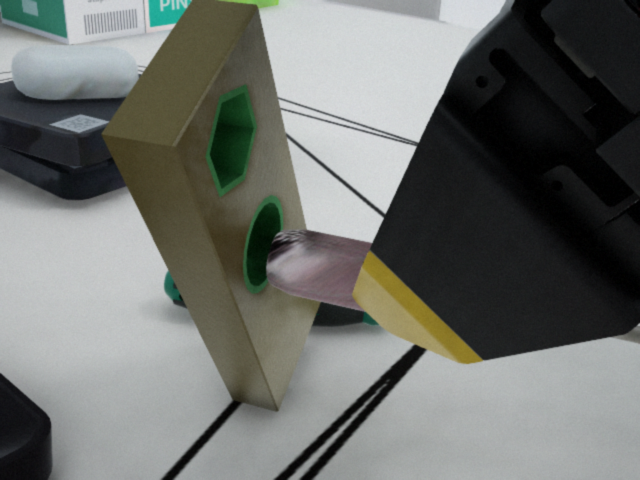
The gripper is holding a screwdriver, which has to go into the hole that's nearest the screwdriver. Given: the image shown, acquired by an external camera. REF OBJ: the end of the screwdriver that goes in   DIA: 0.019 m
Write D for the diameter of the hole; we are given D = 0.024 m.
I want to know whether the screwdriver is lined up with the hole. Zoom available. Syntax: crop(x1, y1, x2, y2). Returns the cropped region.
crop(190, 160, 360, 330)
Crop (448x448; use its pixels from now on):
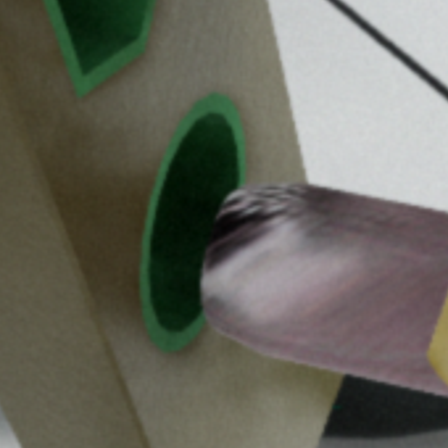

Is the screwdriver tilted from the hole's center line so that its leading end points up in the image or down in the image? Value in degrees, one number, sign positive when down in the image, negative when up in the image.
-0.1

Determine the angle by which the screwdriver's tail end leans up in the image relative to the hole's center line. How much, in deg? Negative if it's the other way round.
-0.1

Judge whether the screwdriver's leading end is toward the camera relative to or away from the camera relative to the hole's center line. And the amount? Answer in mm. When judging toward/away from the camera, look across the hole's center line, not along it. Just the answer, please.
4.3 mm away

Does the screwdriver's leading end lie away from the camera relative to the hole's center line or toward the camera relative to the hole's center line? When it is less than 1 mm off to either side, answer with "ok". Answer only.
Away

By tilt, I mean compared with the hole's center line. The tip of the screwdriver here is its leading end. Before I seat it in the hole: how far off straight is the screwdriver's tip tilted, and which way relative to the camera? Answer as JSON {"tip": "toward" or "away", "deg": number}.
{"tip": "toward", "deg": 1.8}

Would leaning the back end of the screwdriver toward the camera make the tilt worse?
No

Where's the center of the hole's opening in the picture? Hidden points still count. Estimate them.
(195, 223)

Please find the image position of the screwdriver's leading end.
(216, 254)

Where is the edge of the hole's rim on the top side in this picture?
(219, 112)

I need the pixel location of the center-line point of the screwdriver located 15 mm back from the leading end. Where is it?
(347, 281)

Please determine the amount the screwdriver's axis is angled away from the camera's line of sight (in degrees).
72.0

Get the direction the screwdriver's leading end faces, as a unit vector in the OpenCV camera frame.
[-0.95, -0.19, 0.25]

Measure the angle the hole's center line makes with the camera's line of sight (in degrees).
69.4

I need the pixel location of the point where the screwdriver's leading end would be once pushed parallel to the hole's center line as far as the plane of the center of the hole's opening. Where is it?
(204, 251)

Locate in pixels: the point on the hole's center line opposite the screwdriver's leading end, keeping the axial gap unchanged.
(209, 225)
